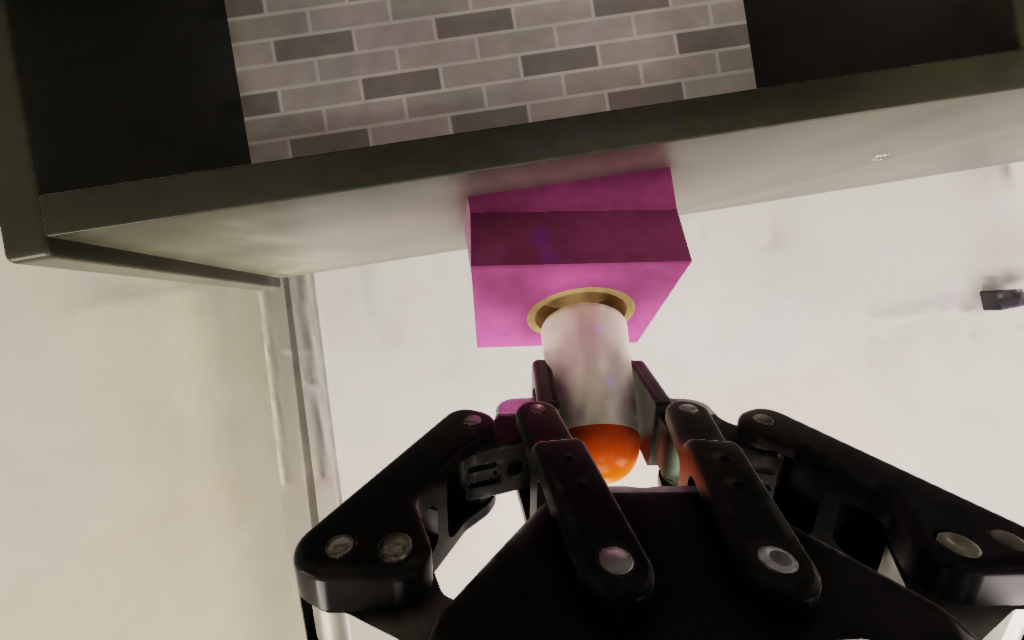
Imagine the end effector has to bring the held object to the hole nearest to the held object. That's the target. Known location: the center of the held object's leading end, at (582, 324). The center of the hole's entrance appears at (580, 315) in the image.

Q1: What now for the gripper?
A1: Swing the held object's rear end 6 degrees farther from the camera, pivoting on its leading end. Then guide it straight in.
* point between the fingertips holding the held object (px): (584, 383)
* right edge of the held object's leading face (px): (624, 319)
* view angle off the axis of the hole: 63 degrees
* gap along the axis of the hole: 3.8 mm
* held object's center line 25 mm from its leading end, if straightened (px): (591, 384)
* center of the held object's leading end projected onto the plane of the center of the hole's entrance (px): (581, 315)
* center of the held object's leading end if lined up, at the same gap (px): (581, 324)
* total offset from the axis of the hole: 0.5 mm
